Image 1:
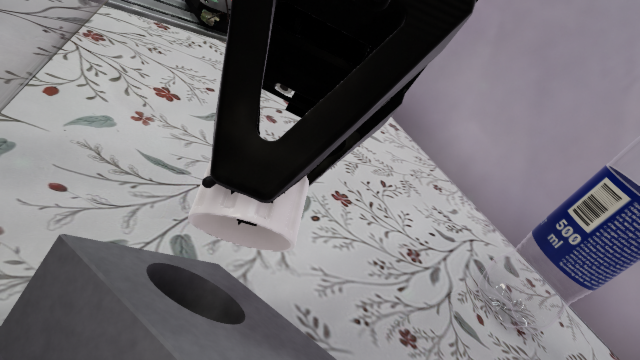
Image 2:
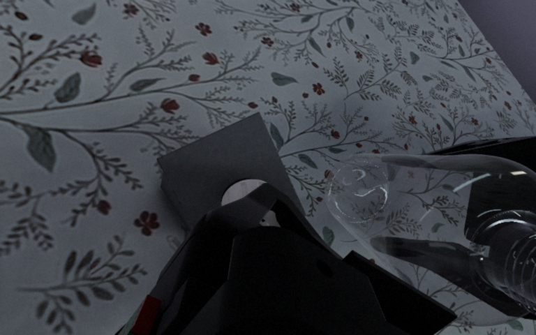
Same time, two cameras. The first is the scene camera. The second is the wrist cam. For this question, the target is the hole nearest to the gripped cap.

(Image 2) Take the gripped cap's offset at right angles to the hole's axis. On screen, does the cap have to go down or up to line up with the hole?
Down
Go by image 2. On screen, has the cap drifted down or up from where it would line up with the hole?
Up
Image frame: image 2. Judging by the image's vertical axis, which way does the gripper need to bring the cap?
Down
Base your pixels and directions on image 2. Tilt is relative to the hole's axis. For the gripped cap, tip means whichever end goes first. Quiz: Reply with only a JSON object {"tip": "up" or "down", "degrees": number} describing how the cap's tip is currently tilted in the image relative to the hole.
{"tip": "up", "degrees": 26}
